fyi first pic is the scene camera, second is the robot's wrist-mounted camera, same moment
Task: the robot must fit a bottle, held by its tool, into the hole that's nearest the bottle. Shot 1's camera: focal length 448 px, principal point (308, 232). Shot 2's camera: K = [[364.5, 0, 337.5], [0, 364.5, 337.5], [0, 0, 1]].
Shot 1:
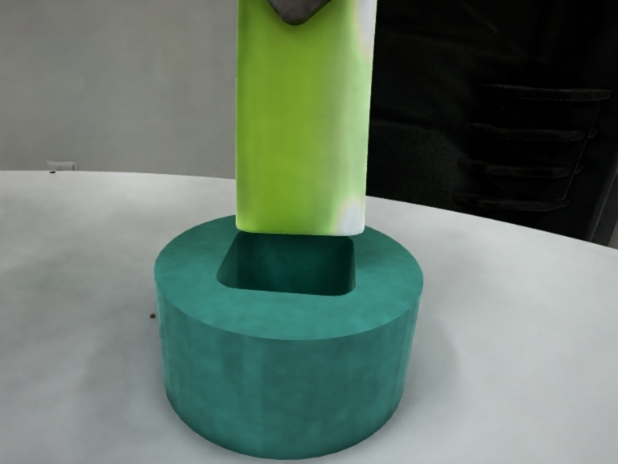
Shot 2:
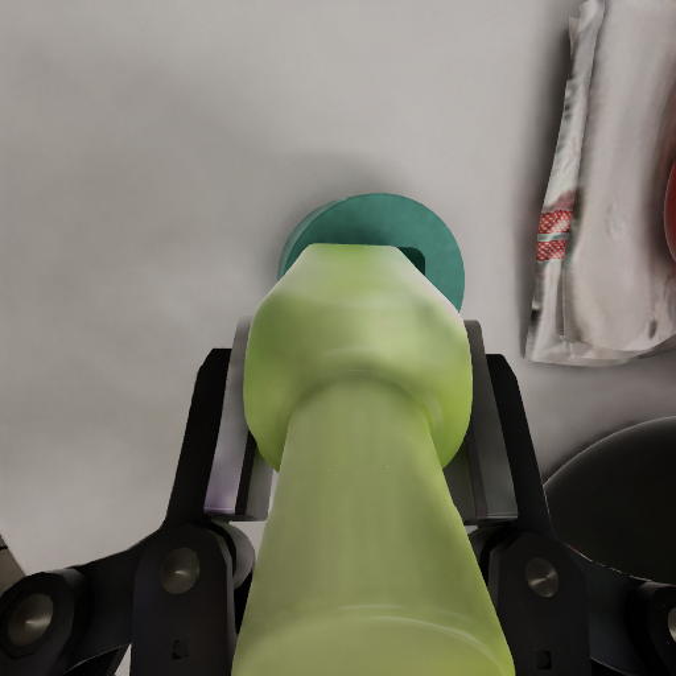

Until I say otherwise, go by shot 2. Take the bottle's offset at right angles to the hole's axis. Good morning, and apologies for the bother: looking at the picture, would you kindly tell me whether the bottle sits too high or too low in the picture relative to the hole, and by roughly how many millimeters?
Too high, by 2.5 mm

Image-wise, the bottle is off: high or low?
High

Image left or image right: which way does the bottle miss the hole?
Image left

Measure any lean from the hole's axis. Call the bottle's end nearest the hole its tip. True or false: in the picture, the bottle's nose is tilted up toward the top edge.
True

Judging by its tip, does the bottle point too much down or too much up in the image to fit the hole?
up

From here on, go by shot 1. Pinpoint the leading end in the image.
(303, 222)

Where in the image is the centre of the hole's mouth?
(291, 257)

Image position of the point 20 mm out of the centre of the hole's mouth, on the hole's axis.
(294, 192)

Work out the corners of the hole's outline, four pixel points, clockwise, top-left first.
(240, 226), (353, 235), (357, 298), (209, 286)

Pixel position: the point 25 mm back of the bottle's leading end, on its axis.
(305, 141)

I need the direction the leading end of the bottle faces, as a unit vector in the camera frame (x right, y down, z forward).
[-0.02, 0.98, 0.20]

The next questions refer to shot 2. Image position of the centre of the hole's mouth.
(377, 295)

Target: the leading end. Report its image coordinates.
(351, 293)

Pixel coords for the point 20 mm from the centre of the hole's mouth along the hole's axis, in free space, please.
(394, 307)

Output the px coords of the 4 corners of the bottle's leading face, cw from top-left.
(299, 242), (408, 245), (399, 340), (300, 337)

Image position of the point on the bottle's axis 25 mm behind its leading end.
(353, 314)

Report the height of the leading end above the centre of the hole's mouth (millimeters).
6.4

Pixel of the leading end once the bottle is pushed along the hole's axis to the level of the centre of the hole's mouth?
(348, 290)

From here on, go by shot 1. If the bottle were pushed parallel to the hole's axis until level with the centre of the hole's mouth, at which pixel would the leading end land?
(302, 241)

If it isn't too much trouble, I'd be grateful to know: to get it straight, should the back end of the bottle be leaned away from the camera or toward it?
Toward

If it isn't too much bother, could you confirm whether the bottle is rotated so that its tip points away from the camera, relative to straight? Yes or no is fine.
No
